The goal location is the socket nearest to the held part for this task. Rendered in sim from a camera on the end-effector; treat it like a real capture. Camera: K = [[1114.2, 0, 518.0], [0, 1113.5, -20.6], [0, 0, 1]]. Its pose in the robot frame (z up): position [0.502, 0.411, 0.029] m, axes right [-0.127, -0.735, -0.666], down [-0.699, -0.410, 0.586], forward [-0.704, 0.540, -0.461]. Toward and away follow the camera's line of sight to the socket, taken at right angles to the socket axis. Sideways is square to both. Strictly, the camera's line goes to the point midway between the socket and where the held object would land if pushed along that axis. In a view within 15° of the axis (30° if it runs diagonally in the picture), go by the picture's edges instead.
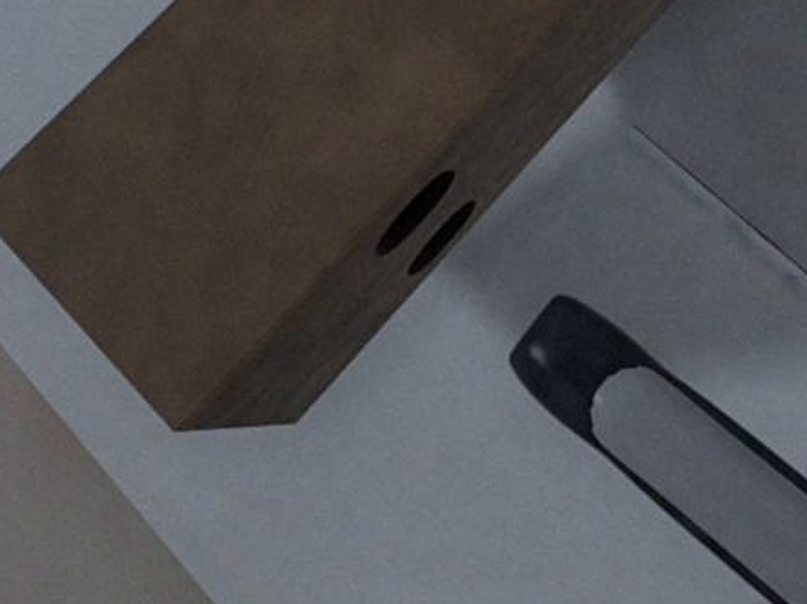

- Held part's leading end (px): [532, 325]
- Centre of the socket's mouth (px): [415, 212]
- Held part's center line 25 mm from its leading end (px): [740, 499]
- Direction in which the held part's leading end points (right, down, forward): [-0.78, -0.58, 0.25]
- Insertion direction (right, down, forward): [-0.74, -0.61, 0.30]
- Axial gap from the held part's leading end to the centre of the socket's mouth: 16.4 mm
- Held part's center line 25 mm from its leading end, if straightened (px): [732, 513]
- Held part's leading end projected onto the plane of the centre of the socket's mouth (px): [415, 214]
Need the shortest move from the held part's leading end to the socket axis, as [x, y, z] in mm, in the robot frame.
[0.4, -0.1, -0.1]
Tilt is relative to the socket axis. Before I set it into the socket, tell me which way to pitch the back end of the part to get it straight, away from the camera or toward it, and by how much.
Toward the camera by 2.2°
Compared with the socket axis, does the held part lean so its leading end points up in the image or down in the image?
Down
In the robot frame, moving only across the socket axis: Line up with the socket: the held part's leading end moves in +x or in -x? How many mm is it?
+x, 0.4 mm
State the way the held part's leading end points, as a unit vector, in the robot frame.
[0.33, 0.94, 0.07]
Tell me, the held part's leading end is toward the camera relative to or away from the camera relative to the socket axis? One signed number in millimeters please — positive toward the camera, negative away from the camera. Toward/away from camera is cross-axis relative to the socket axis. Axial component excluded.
-0.4
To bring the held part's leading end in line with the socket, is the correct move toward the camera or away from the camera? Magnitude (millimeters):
Toward, 0.4 mm
